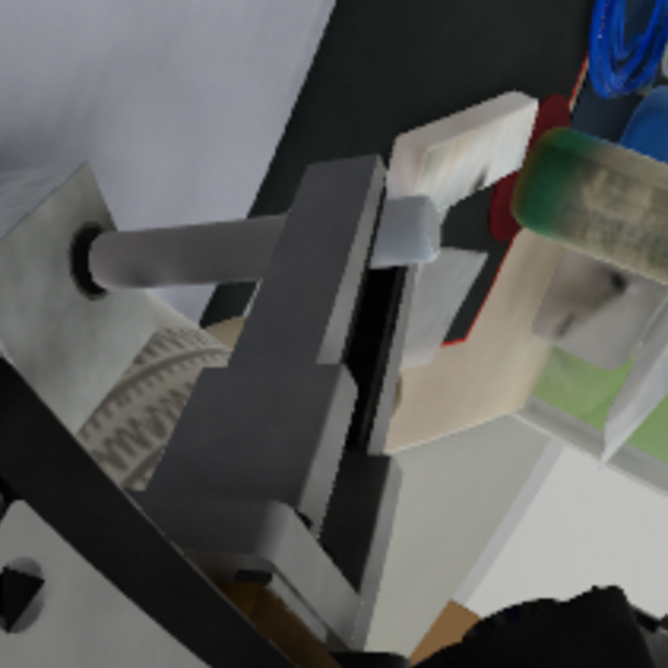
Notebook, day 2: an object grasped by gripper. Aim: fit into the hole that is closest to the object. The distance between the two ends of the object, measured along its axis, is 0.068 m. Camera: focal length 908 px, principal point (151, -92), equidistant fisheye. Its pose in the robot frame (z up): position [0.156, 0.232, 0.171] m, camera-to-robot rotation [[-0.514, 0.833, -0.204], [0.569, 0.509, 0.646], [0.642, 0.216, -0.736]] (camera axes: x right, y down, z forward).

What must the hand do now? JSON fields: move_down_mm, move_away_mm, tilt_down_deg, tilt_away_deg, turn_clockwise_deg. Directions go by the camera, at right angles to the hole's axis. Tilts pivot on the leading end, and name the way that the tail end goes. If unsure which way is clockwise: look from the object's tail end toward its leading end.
{"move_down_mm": -0.2, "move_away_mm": 3.8, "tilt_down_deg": 0, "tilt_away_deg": -1, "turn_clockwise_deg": 0}
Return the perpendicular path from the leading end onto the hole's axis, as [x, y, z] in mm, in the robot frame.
[-1.0, 3.6, -0.7]
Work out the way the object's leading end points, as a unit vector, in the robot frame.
[0.55, -0.04, -0.83]
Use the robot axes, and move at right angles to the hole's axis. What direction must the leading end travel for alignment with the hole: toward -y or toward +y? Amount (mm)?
4 mm +y
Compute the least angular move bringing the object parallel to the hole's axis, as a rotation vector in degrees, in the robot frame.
[1, 0, 1]
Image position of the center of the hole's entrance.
(93, 261)
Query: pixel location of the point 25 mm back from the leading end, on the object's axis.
(212, 253)
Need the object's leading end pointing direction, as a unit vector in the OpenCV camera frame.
[-0.84, 0.26, 0.47]
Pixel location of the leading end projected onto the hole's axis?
(114, 259)
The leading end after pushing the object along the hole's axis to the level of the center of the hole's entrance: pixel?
(82, 262)
